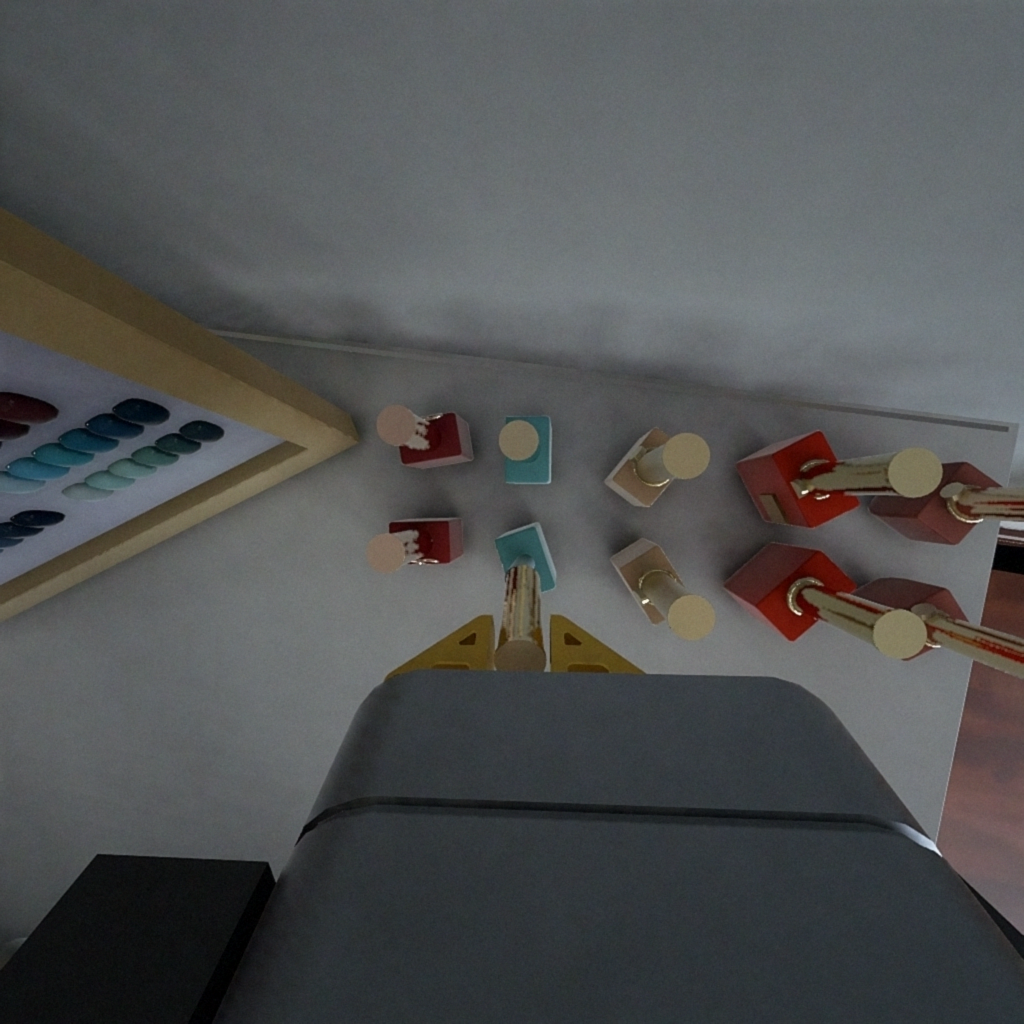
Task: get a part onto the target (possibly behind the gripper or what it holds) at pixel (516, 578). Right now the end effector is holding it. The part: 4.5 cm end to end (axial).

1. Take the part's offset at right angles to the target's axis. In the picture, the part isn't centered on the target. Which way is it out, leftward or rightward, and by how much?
Rightward, 2.7 mm
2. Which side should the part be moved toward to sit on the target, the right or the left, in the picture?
left
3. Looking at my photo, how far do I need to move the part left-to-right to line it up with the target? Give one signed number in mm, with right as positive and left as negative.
-2.7 mm
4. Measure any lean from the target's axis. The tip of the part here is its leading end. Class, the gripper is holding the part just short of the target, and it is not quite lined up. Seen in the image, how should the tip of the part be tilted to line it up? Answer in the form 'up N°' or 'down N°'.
down 20°
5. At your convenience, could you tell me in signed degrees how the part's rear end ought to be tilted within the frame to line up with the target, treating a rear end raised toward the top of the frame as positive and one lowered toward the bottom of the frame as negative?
+20°
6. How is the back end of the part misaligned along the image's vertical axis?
Tilted down
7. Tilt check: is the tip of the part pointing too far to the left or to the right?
left
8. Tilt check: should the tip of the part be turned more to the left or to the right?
right
